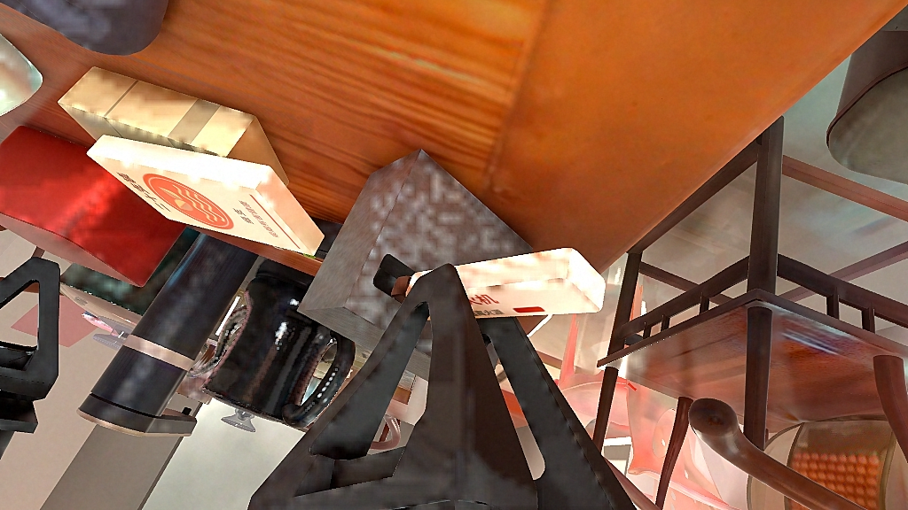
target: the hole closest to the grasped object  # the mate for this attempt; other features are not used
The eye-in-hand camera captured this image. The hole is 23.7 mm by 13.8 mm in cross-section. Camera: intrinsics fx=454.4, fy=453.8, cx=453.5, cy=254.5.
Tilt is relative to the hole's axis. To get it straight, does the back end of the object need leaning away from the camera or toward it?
Toward the camera
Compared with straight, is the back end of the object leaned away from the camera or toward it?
Away from the camera
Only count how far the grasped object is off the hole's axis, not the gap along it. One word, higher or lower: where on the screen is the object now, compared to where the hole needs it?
lower
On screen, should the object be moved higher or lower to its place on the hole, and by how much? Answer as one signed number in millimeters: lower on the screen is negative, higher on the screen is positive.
+6 mm
